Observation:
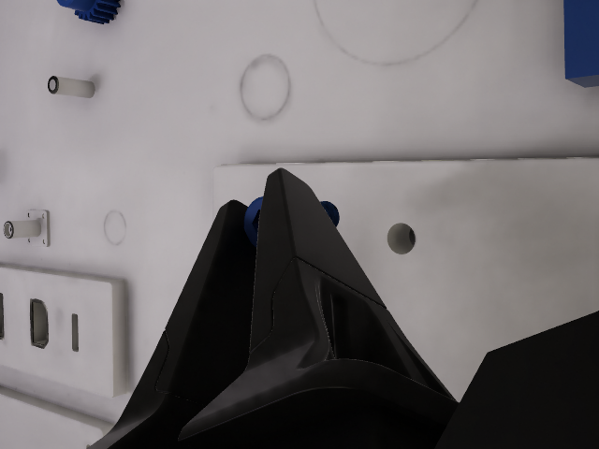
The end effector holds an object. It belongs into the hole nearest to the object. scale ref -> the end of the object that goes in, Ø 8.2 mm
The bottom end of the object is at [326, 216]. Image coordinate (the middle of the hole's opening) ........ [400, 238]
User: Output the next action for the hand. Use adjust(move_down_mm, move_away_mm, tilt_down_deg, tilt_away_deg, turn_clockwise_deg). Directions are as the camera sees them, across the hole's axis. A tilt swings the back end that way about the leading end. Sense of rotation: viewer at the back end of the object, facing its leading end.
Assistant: adjust(8.2, -6.0, -2, 4, 0)
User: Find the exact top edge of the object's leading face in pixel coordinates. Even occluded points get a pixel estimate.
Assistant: [324, 200]
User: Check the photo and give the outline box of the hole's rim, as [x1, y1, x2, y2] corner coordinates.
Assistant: [387, 223, 414, 254]
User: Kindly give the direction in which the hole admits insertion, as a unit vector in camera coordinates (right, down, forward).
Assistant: [0.59, -0.05, 0.80]
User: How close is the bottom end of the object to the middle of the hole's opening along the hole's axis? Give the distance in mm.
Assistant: 28 mm
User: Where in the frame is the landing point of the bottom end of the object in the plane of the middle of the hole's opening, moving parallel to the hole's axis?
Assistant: [380, 212]
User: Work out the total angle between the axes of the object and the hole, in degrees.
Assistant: 4.6
